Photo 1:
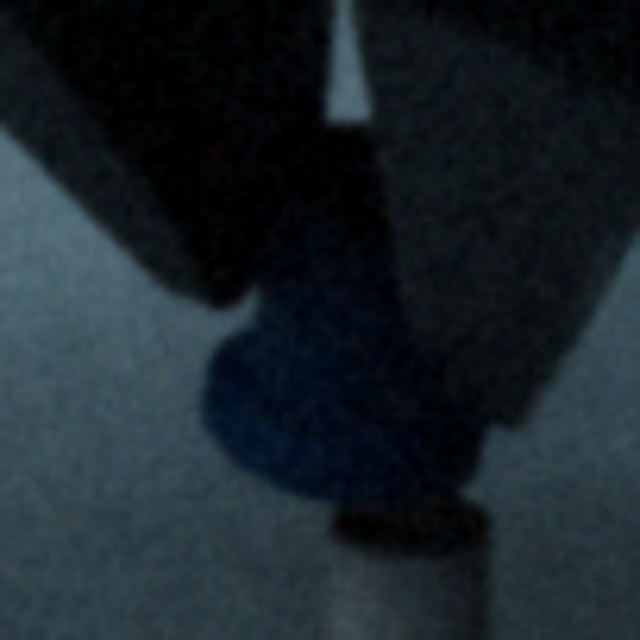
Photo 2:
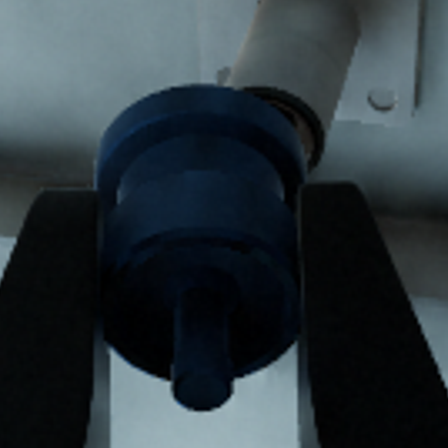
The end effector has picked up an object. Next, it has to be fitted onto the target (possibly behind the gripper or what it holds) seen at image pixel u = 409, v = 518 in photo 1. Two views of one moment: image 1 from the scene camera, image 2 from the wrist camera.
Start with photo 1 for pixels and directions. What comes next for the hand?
Tilt the object's tail end 12.9° to the left and 6.0° further from the camera, pivoting on its leading end. Move the object 3.7 mm to the right and 1.4 mm nearer to the camera. Then guide it straight on.
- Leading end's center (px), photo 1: (337, 442)
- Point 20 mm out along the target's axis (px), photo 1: (402, 151)
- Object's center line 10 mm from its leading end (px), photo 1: (377, 271)
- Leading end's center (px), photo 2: (200, 165)
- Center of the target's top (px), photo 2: (266, 138)
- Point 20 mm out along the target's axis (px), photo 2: (198, 326)
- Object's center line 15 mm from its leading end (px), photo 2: (201, 310)
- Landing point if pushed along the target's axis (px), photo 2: (213, 134)
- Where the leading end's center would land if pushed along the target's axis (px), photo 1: (338, 509)
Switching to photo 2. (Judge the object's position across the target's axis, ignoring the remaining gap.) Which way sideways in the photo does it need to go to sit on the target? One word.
right
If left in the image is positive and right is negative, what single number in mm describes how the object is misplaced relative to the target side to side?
+3.7 mm
